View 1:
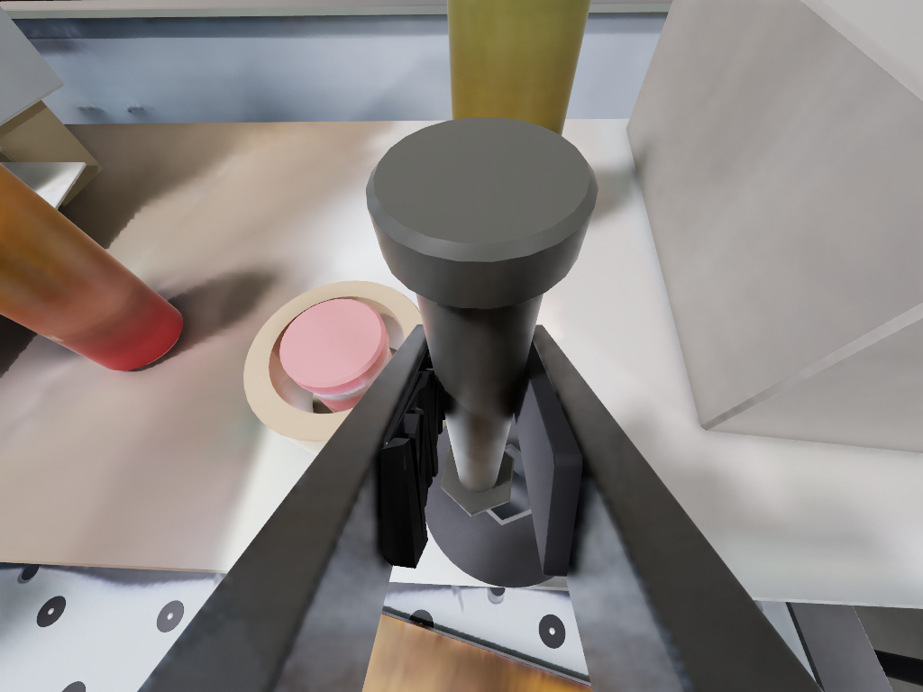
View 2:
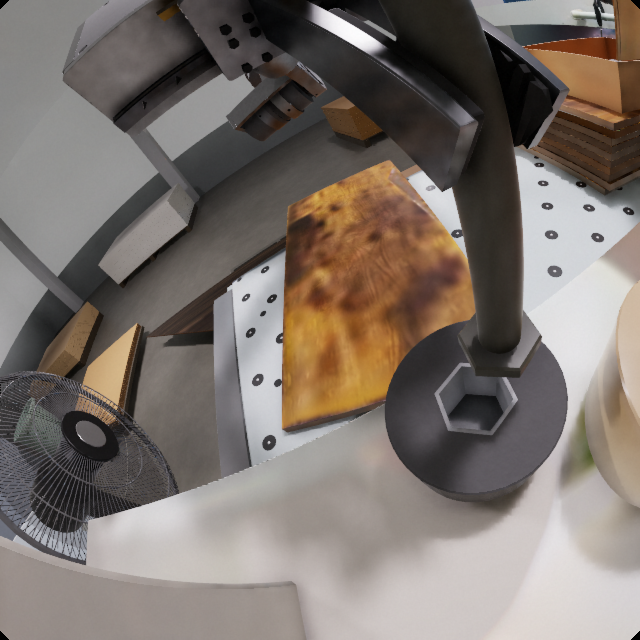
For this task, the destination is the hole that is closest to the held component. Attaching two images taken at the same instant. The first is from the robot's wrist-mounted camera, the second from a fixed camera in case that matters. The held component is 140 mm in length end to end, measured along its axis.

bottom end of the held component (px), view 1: [477, 474]
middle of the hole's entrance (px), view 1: [506, 482]
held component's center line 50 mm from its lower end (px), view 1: [480, 442]
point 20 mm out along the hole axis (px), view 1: [509, 473]
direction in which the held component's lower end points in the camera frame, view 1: [0.03, 0.53, 0.85]
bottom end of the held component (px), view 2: [499, 344]
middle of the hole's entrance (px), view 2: [475, 396]
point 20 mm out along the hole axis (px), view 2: [474, 377]
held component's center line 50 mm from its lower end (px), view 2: [493, 245]
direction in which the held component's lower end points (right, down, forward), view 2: [0.46, 0.60, 0.65]
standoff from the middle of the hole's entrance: 26.9 mm
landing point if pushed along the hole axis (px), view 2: [498, 375]
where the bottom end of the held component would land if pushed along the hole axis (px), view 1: [477, 486]
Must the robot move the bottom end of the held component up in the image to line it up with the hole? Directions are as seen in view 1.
yes
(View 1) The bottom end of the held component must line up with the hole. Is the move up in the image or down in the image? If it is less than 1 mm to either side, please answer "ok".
up
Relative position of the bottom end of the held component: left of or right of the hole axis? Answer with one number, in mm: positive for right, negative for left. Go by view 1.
-15.0
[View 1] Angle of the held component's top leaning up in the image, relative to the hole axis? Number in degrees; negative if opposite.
-1
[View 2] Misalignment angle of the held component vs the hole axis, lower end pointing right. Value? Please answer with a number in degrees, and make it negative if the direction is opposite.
1
